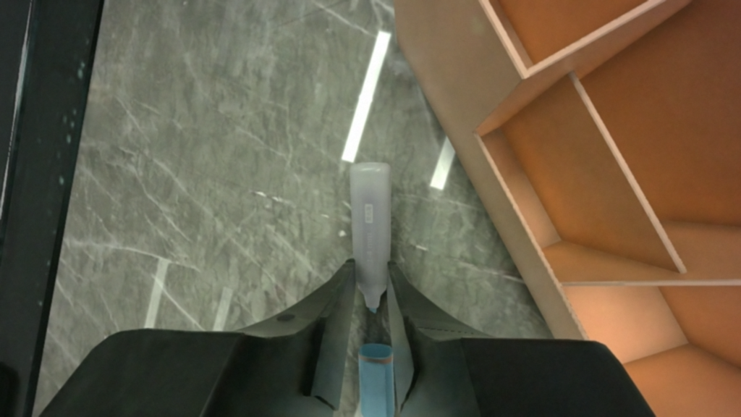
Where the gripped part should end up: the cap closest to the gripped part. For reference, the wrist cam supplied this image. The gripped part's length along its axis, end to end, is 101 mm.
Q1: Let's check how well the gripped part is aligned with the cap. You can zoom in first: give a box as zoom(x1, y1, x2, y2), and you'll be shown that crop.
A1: zoom(310, 260, 440, 390)
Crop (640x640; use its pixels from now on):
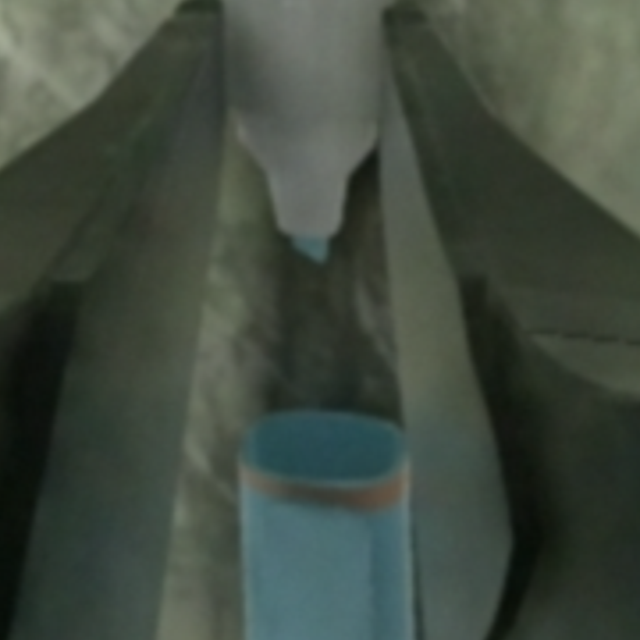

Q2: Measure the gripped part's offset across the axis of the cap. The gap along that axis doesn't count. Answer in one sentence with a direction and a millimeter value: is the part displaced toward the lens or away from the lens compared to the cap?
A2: It is displaced 2 mm away from the lens.

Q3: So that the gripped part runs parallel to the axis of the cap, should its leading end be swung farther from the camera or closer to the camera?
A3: Closer

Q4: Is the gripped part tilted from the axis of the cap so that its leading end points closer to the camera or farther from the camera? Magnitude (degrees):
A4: Farther, 16°

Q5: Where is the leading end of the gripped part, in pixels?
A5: (315, 257)

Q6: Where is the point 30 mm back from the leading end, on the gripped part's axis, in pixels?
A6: (313, 72)

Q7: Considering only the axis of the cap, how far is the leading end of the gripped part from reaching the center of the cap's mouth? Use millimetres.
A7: 26 mm

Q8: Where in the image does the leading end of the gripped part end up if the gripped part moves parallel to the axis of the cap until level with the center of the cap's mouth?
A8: (322, 436)

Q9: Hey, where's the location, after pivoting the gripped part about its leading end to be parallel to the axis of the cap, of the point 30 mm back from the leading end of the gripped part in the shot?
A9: (308, 45)
